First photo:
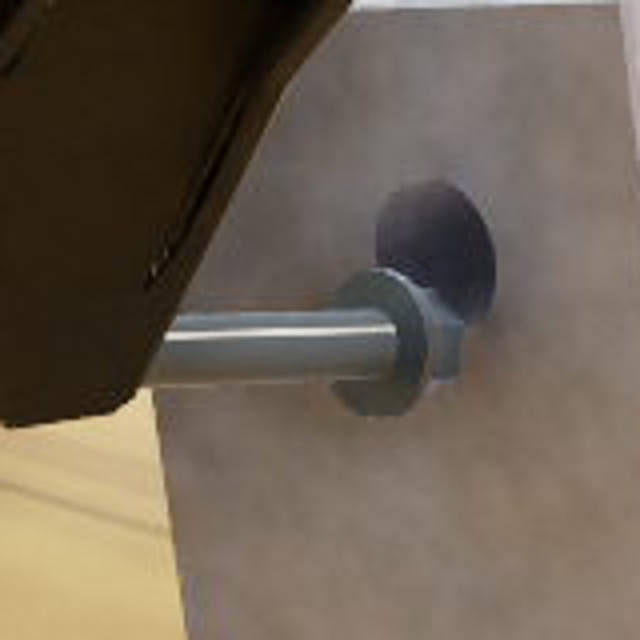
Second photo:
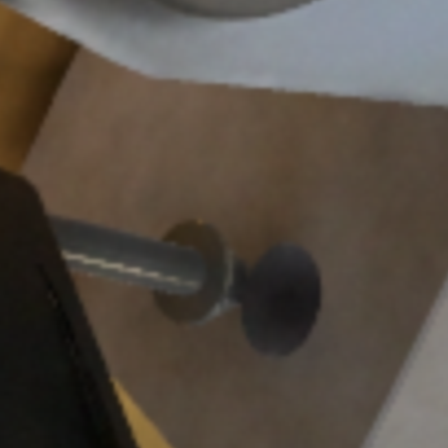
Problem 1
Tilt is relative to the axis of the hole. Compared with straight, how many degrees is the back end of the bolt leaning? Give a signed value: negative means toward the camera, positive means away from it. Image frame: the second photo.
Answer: -10°
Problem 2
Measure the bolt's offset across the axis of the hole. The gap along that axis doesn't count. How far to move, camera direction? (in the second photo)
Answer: 5.7 mm toward the camera.
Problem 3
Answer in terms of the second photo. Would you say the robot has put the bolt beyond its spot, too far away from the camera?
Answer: Yes
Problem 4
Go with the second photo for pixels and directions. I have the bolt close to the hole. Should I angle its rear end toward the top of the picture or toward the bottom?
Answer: Top
